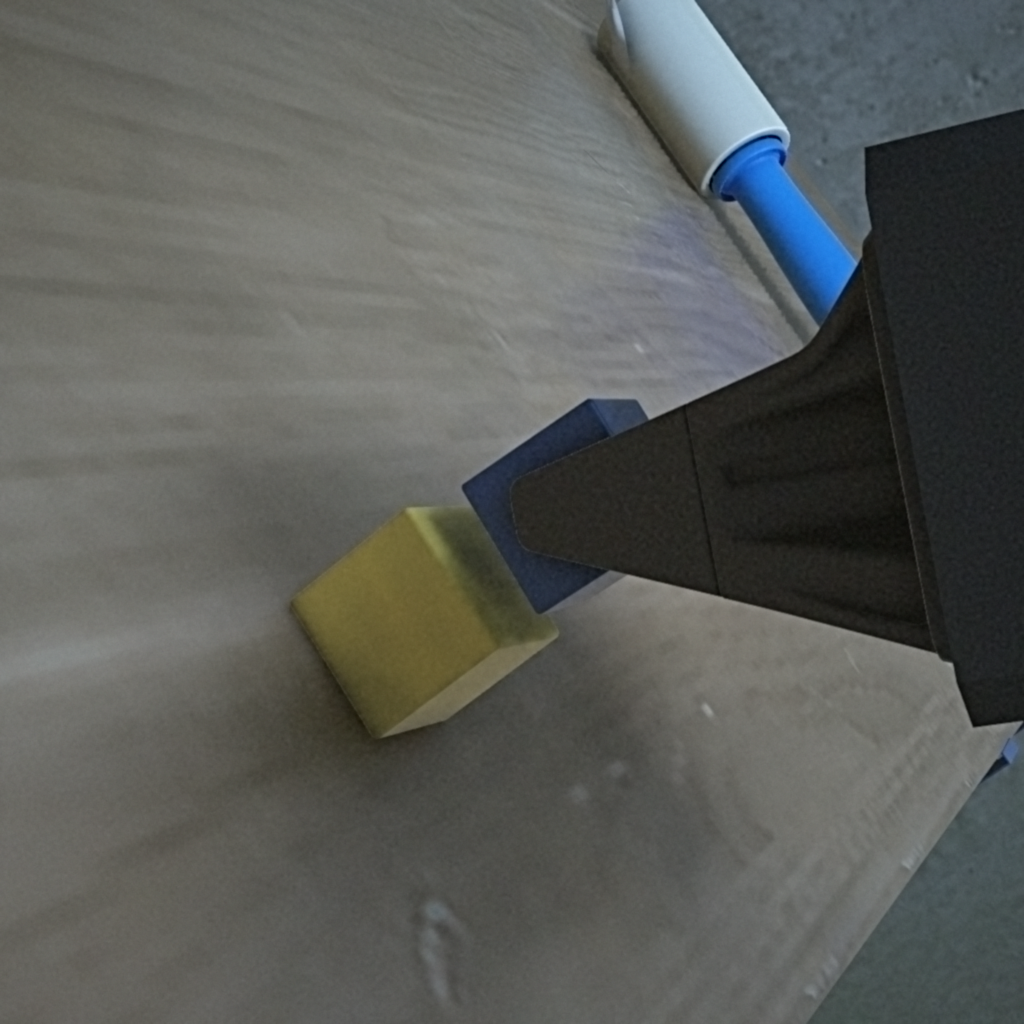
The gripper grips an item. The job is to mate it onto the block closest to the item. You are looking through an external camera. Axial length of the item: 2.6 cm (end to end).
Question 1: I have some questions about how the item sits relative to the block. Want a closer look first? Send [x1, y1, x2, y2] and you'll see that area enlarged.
[330, 430, 610, 710]
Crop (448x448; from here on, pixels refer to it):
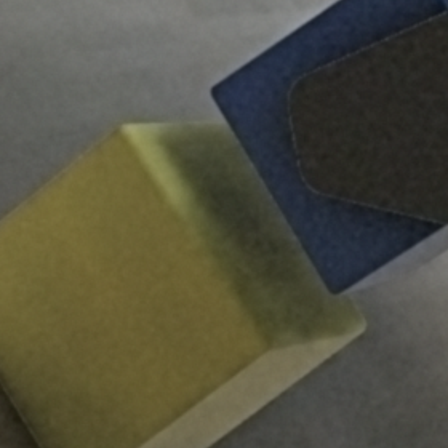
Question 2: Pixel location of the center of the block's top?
x=251, y=226
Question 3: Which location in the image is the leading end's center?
x=311, y=185
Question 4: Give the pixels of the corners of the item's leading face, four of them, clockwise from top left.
x=204, y=89, x=294, y=80, x=411, y=274, x=329, y=299
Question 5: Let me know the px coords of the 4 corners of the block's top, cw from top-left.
x=121, y=118, x=234, y=116, x=373, y=326, x=270, y=347
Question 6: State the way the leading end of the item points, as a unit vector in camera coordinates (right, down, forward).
[-0.79, 0.53, 0.32]
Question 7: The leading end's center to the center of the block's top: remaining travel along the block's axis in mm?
7.6 mm
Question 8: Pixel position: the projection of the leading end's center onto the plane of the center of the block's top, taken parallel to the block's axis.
x=256, y=227
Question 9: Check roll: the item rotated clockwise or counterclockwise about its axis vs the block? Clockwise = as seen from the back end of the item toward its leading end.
counterclockwise
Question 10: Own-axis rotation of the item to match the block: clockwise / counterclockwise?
clockwise
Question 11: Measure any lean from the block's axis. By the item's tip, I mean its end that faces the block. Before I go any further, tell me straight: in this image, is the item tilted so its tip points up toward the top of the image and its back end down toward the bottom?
Yes
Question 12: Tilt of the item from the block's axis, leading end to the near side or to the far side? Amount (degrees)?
0°
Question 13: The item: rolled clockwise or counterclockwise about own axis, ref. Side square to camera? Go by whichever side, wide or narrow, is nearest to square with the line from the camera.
clockwise
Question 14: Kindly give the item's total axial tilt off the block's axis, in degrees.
4°
